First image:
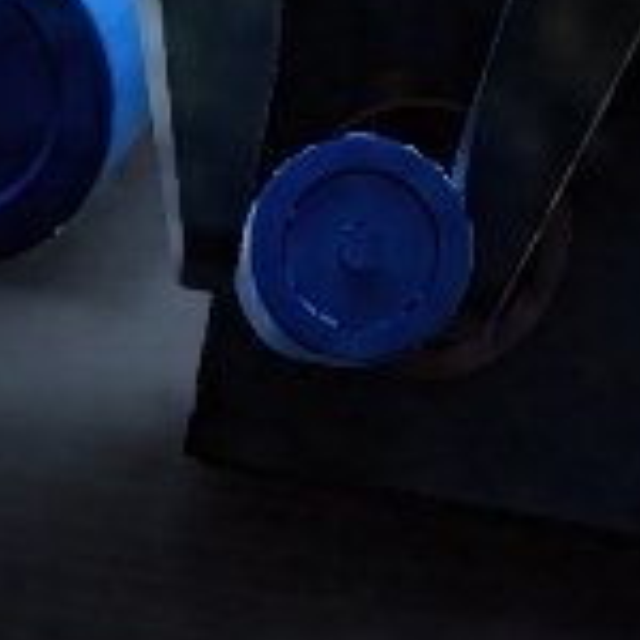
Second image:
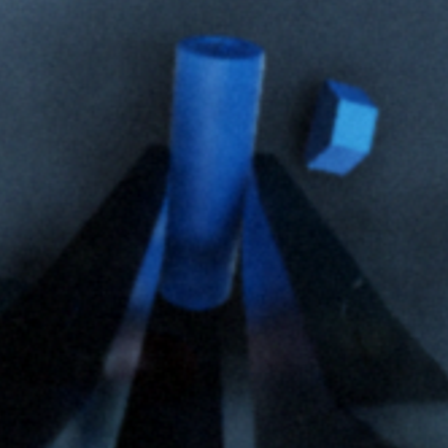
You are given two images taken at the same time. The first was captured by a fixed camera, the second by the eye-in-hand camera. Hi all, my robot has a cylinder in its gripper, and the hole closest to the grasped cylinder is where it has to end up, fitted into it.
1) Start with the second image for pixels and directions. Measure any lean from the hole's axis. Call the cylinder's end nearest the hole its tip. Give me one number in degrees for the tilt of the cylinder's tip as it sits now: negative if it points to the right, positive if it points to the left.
-4°
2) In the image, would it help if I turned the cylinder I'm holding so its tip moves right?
No
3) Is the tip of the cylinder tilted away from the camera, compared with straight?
Yes
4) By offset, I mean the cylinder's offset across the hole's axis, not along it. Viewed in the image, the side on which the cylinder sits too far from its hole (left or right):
Right
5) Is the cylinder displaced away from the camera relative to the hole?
Yes
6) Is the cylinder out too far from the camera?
Yes
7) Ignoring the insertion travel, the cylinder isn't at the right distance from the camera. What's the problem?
It's too far from the camera.
